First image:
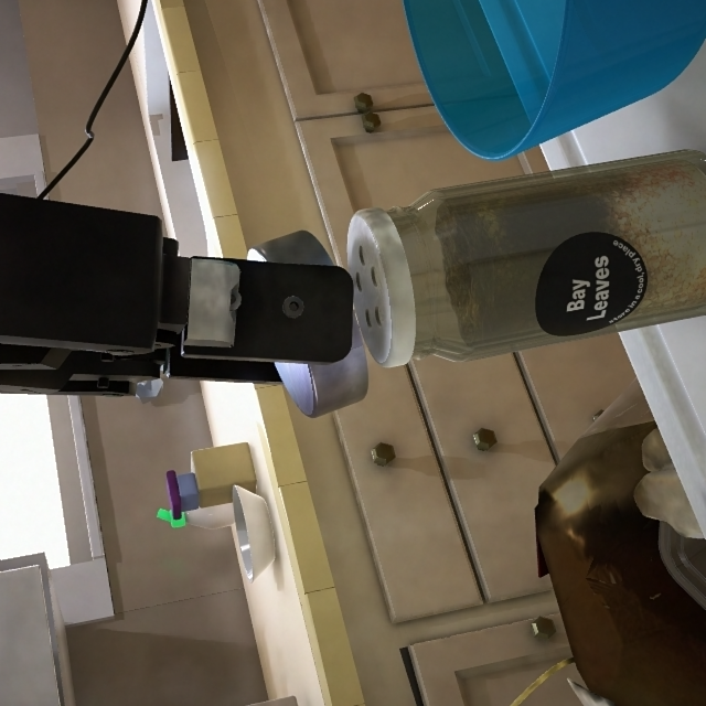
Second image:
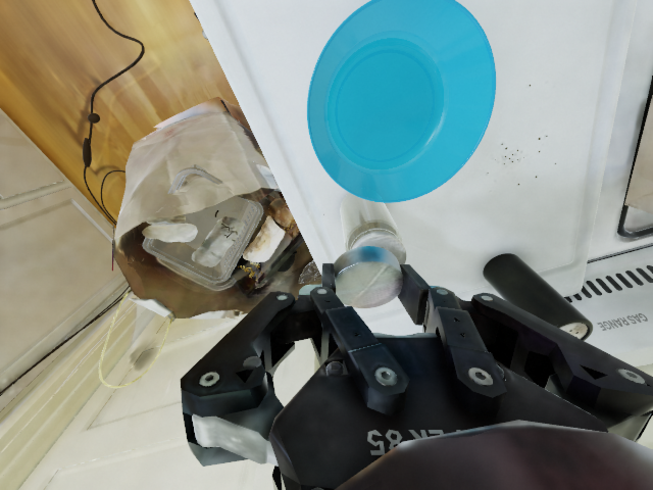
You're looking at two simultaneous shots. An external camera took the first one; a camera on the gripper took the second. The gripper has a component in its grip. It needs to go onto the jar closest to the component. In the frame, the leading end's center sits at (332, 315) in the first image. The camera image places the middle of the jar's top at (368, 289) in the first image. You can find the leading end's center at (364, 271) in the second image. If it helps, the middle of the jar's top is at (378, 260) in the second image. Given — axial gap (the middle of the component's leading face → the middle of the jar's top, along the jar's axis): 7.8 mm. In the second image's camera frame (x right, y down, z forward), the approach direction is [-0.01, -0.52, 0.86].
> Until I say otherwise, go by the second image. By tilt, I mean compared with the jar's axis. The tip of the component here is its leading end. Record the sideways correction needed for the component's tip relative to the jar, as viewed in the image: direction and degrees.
Left, 2°
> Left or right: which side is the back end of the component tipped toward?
Left
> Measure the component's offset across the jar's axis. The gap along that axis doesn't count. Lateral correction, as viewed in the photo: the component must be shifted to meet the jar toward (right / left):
Right
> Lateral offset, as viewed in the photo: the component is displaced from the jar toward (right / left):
Left
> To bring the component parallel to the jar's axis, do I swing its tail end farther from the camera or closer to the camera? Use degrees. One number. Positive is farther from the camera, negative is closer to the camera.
-9
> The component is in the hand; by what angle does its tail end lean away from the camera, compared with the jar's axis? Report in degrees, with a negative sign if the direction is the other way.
+9
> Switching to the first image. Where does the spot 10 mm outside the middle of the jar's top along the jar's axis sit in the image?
(328, 296)
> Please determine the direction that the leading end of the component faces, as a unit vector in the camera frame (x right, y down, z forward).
[0.91, -0.33, 0.24]
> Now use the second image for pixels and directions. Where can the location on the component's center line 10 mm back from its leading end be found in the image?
(366, 282)
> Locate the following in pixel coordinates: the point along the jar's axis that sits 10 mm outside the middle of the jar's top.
(381, 269)
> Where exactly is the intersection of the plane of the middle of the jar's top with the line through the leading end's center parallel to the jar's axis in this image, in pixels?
(363, 264)
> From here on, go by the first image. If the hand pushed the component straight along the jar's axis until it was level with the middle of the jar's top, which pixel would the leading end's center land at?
(362, 309)
